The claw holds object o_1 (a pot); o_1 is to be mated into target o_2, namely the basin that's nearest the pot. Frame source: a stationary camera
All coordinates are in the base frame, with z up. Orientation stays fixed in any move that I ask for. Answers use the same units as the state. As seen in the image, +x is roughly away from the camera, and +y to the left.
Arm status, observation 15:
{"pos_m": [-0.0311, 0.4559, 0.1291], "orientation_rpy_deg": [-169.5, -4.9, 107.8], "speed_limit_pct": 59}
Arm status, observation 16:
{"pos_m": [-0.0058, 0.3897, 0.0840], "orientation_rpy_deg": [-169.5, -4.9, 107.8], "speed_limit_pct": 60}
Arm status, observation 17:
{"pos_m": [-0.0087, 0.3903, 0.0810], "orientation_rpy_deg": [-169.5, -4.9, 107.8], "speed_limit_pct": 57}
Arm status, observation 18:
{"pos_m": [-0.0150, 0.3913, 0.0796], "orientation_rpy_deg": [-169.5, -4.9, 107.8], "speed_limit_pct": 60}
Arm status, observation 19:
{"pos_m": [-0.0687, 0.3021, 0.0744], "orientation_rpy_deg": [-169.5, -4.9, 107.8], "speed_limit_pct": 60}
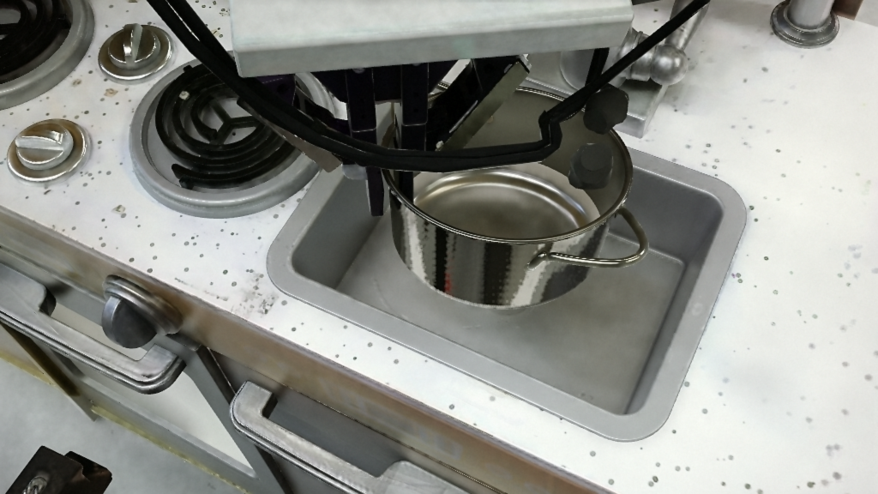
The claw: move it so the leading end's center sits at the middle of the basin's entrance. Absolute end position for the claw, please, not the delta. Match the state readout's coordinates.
[-0.0434, 0.2968, 0.0441]
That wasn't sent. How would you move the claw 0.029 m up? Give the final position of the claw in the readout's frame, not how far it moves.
[-0.0687, 0.3021, 0.1034]
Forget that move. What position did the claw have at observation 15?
[-0.0311, 0.4559, 0.1291]
